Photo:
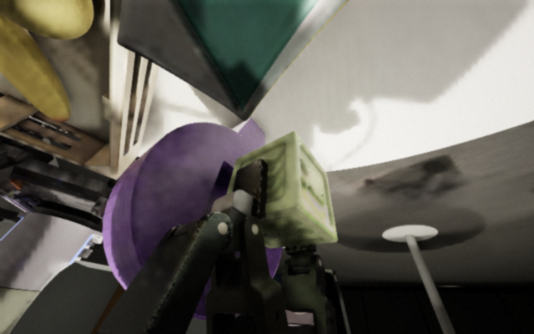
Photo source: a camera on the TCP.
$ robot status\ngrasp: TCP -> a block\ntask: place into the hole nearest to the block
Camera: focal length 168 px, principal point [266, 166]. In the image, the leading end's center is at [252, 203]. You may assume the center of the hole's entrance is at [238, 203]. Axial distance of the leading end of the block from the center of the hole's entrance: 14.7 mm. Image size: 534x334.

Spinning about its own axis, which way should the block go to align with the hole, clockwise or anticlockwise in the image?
It should go clockwise.
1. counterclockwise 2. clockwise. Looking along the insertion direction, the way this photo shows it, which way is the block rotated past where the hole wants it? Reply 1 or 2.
1
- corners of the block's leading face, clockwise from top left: [235, 158], [273, 190], [269, 249], [216, 225]
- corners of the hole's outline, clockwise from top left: [223, 160], [262, 191], [253, 247], [199, 221]
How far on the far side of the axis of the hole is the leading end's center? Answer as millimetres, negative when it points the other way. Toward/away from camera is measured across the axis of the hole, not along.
-0.1
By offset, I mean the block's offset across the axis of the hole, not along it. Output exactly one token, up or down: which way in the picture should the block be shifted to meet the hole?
up
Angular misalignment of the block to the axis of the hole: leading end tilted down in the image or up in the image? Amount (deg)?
0.7° down
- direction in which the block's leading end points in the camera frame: [-0.80, 0.32, 0.51]
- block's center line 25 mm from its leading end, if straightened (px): [278, 196]
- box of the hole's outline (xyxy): [199, 160, 262, 247]
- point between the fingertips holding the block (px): [277, 185]
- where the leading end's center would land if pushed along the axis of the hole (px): [239, 206]
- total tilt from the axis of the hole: 0.8°
